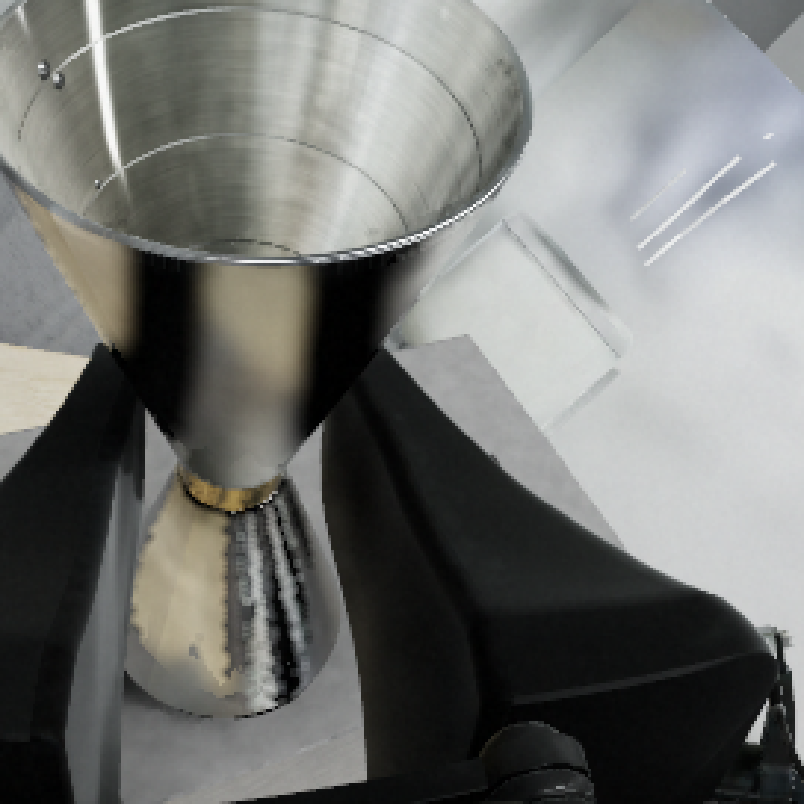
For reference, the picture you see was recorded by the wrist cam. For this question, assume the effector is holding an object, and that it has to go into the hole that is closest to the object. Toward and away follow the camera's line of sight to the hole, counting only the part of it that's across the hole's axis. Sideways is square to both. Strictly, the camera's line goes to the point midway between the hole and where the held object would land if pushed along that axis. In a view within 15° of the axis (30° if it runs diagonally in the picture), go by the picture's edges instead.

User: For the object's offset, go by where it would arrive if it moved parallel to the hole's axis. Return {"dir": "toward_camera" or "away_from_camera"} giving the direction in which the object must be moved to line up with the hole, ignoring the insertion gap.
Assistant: {"dir": "away_from_camera"}
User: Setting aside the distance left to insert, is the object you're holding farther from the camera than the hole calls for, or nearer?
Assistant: Nearer
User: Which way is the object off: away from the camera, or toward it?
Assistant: toward
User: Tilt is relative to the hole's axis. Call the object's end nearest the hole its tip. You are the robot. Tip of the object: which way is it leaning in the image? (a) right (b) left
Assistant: a
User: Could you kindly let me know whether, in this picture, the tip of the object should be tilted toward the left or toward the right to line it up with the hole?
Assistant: The tip should be tilted toward the left.
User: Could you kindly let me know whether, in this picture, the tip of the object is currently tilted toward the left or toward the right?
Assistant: The tip is tilted toward the right.
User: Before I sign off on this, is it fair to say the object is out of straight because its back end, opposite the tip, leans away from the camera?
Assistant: No
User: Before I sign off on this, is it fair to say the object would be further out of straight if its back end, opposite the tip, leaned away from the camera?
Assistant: No
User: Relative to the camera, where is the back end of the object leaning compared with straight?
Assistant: Toward the camera
